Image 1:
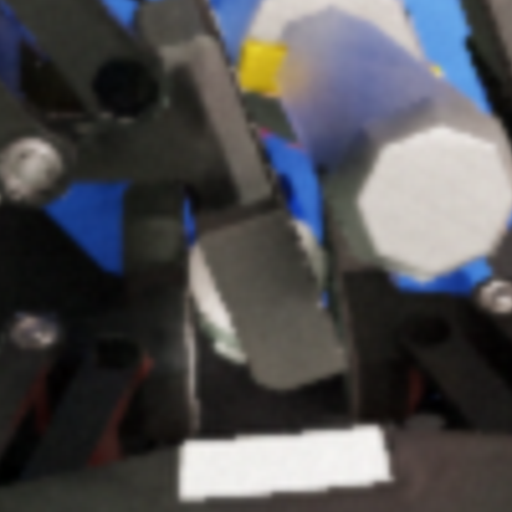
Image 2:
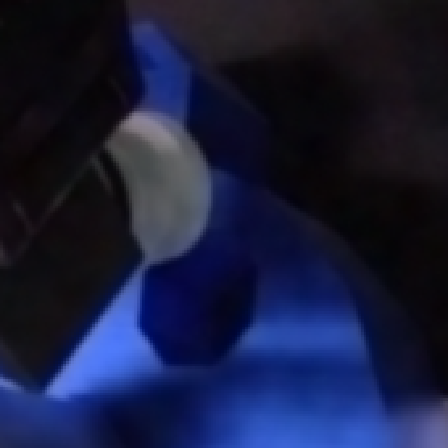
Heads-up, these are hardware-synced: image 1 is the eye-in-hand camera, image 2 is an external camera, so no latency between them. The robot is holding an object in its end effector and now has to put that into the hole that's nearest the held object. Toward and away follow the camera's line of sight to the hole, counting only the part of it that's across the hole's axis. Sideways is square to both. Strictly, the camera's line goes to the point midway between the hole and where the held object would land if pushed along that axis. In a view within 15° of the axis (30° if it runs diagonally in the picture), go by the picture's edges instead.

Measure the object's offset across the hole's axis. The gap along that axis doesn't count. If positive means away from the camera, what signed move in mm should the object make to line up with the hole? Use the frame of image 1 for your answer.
-11.6 mm
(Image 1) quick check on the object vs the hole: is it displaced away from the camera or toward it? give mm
away from the camera, 11.6 mm
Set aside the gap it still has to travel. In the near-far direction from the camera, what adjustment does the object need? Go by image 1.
Move it nearer the camera.
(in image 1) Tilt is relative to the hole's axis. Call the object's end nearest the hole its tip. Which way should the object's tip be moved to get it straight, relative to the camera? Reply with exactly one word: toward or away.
toward
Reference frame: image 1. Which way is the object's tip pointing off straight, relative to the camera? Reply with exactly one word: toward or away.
away
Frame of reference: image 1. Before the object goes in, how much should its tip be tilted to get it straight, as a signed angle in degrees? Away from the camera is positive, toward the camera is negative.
-27°
